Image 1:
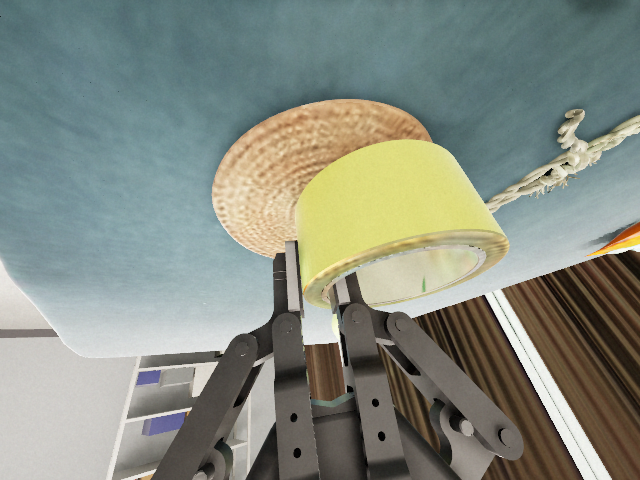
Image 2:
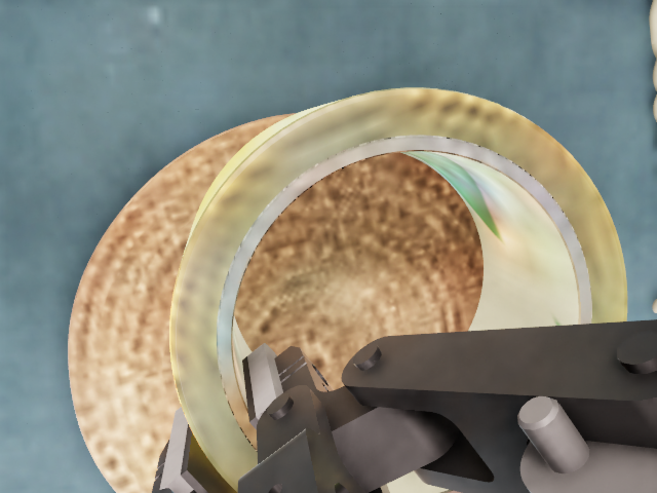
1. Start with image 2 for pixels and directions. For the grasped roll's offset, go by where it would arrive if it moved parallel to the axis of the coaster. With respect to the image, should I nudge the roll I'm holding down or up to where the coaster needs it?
down
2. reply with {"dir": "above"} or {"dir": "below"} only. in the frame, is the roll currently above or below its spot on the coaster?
{"dir": "above"}
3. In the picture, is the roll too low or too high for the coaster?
It's too high in the picture.
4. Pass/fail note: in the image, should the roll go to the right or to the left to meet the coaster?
To the left
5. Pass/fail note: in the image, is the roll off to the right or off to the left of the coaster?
Off to the right
